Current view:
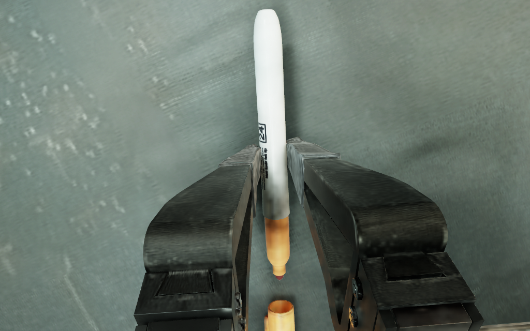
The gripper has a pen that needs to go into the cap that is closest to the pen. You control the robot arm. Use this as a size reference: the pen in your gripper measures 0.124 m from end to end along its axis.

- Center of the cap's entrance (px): (280, 306)
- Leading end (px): (279, 280)
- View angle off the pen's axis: 53 deg
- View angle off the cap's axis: 58 deg
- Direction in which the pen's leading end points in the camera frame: [0.06, 0.95, 0.32]
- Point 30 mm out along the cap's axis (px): (277, 250)
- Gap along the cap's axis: 14.5 mm
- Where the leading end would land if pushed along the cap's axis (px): (280, 306)
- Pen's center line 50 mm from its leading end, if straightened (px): (274, 182)
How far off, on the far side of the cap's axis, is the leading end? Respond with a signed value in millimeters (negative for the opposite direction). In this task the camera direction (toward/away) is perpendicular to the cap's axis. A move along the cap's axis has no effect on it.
-0.2
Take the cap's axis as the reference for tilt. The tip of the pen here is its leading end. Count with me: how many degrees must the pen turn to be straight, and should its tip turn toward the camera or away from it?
10 degrees, toward the camera.
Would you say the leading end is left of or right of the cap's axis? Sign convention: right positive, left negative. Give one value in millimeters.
0.2
